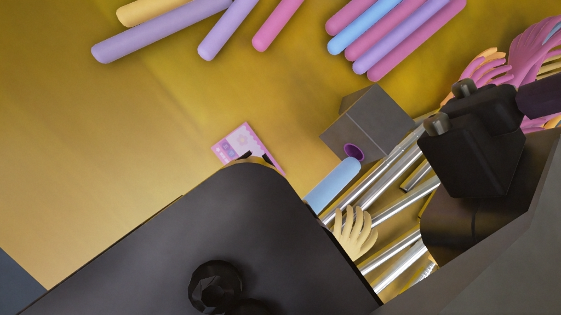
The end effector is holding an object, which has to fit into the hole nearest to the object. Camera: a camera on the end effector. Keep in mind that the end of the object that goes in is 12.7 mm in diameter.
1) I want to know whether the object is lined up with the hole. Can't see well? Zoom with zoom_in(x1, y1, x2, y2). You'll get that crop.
zoom_in(290, 120, 390, 220)
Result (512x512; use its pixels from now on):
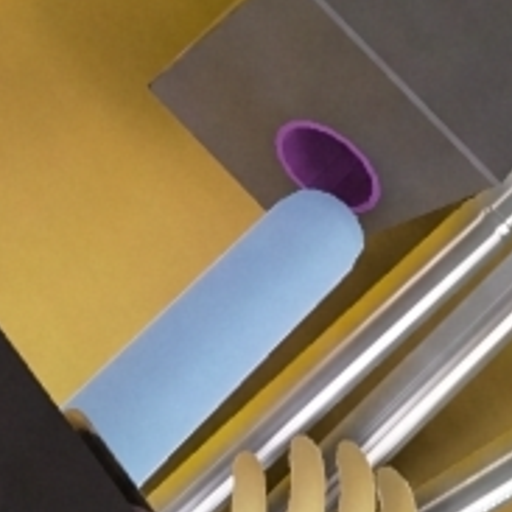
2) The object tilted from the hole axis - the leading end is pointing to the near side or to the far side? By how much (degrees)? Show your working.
If it were straight, the object would be seen about 59° from end-on
It's seen about 54° from end-on
Its back end leans 59 - 54 = 5° to the near side, so its leading end points to the far side
=> far side, 5°
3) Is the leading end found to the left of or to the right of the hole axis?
right
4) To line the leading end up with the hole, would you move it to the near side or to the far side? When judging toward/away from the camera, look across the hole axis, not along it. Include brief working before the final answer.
Leading end at (328, 221), hole at (326, 167)
Gap along the axis ≈ 5.1 mm
Pushed straight in, it lands at (350, 196)
Its miss has a component of 6.9 px to the far side
Scale that way ≈ 4.09 px/mm
Offset = 6.9 / 4.09 = 1.7 mm
=> near side
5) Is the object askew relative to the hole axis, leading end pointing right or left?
right
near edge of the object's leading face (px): (347, 201)
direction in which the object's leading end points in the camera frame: [0.72, -0.57, 0.40]
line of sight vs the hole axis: 57°
